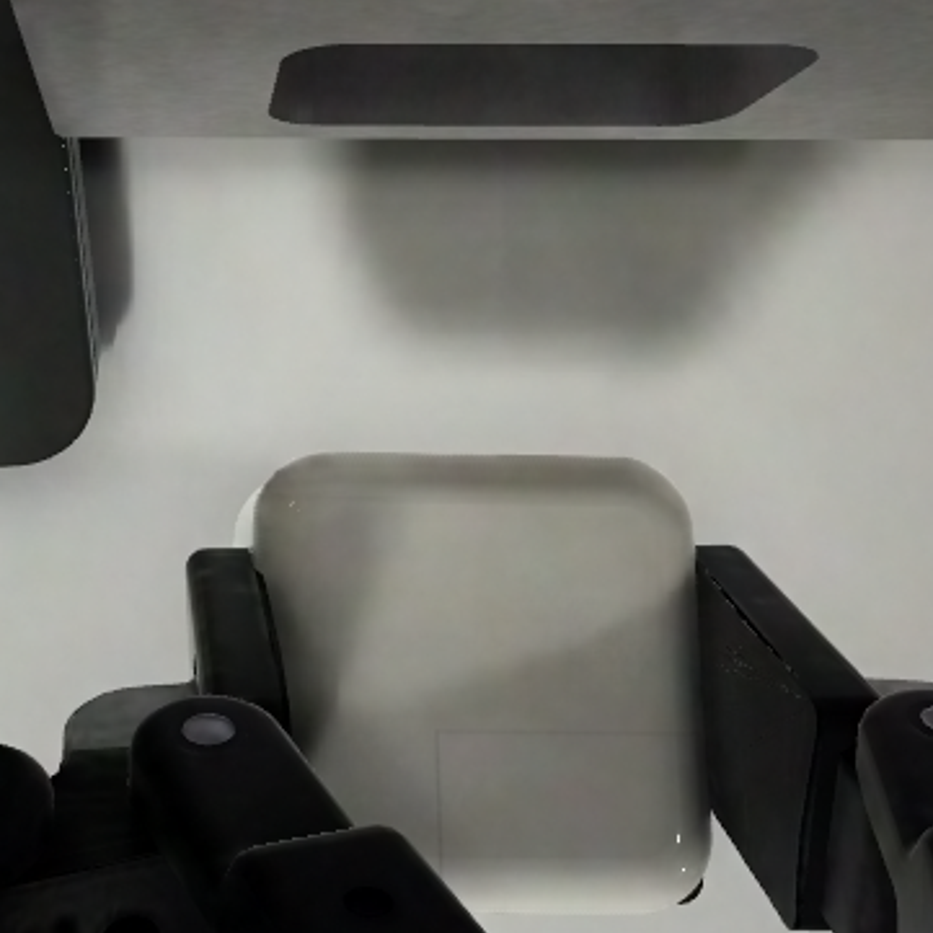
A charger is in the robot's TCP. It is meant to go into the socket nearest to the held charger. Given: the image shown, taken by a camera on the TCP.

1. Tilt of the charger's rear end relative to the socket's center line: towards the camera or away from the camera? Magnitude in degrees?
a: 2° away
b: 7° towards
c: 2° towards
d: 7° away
b
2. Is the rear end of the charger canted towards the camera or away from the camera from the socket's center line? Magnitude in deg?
Towards, 7°
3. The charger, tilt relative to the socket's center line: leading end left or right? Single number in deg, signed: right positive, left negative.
-1
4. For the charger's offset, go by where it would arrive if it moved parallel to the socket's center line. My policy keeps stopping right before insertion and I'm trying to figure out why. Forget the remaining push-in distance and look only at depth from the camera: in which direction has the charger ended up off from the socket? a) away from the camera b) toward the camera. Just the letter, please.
a
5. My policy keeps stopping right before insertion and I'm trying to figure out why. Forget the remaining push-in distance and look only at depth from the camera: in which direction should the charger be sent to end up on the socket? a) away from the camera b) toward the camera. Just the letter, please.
b
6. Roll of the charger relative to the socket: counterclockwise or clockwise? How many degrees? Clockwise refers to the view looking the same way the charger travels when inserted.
Clockwise, 4°
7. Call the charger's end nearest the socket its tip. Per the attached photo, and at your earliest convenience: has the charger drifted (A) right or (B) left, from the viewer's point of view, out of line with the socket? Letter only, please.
B
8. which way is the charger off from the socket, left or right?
left
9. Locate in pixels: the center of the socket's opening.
x=522, y=89
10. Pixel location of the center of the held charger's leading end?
x=449, y=465
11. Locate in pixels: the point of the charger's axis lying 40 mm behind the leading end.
x=461, y=848
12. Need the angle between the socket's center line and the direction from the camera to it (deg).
76°
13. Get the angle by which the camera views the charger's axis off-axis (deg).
82°
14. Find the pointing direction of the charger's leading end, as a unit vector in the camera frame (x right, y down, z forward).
[0.01, -0.98, 0.20]
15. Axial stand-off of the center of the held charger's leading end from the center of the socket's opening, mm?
35.5 mm
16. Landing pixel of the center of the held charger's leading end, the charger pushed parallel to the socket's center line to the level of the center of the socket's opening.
x=447, y=143
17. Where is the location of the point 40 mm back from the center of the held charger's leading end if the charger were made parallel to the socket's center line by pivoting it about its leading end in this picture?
x=452, y=840
